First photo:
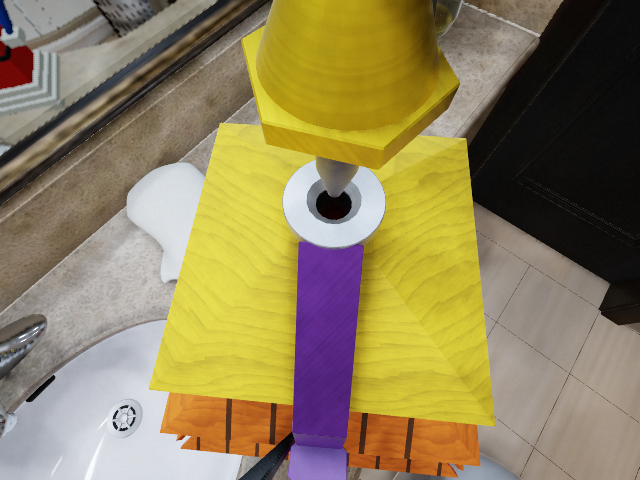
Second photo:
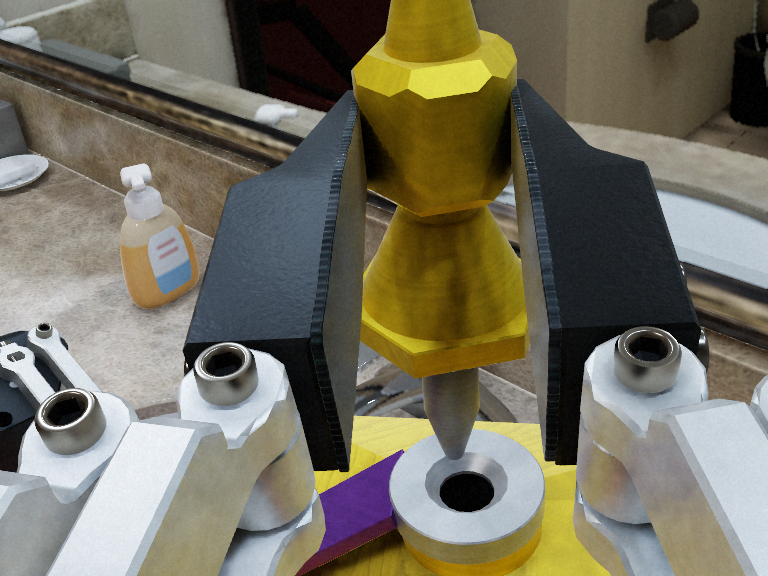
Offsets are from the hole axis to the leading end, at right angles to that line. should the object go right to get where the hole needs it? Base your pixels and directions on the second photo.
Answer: yes
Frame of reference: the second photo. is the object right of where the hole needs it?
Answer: no
